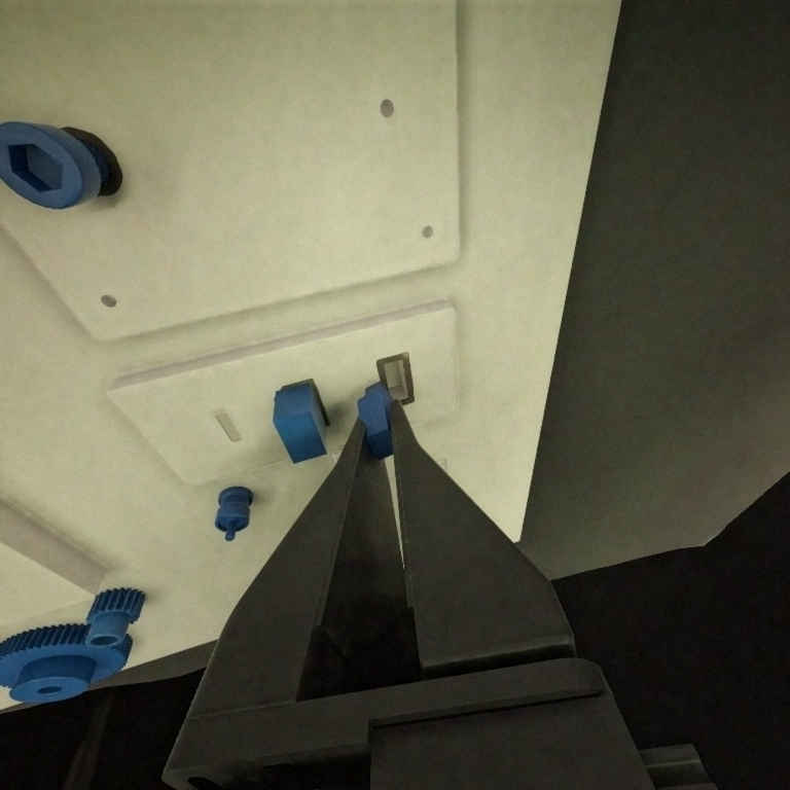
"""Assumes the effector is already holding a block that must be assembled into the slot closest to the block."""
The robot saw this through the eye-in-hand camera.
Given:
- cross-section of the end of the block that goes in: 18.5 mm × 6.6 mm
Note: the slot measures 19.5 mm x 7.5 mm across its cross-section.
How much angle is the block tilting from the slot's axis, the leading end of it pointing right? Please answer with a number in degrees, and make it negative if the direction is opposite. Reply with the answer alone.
11

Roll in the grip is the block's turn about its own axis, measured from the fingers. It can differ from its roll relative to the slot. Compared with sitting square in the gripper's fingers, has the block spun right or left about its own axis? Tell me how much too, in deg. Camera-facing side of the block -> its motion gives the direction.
11° left

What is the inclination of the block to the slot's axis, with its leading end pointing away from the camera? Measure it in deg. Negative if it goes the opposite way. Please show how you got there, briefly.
Leading end at (385, 403)
20 mm back along its center line: (383, 434)
If it were straight, that would be at (398, 439)
The difference has a component of 8.7 px towards the camera
At about 2.13 px/mm, that's 8.7 / 2.13 = 4.1 mm
Its tail end leans asin(4.1 / 20) = 12° that way, so its leading end points away from the camera
Answer: 12

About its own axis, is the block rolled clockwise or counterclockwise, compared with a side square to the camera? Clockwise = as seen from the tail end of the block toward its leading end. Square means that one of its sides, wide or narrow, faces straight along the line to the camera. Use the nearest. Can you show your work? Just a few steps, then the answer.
Across its leading end, its midline runs from (378, 406) to (393, 399)
Square to the camera, that would run from (377, 402) to (394, 403)
So it's rolled about 33° counterclockwise
Answer: counterclockwise

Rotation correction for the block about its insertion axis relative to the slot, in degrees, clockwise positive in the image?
+20

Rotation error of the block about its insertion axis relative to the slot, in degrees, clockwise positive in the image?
-20

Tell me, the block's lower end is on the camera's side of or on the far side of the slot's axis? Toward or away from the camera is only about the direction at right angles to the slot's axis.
far side

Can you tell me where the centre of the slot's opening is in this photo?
(396, 382)

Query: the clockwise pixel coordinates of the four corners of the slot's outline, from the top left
(383, 364), (403, 359), (409, 399), (391, 404)

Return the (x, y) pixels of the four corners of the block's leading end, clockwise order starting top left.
(365, 388), (380, 380), (405, 417), (390, 424)

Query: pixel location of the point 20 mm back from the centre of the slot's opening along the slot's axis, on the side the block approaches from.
(411, 415)

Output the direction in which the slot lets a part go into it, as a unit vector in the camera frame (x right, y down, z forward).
[-0.24, -0.59, 0.77]

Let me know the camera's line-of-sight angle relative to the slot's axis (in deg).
37

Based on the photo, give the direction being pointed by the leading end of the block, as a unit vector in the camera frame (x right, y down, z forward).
[0.01, -0.49, 0.87]

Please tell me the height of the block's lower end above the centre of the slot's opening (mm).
5.3

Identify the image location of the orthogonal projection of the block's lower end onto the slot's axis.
(400, 390)

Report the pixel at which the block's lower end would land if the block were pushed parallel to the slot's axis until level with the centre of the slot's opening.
(382, 394)
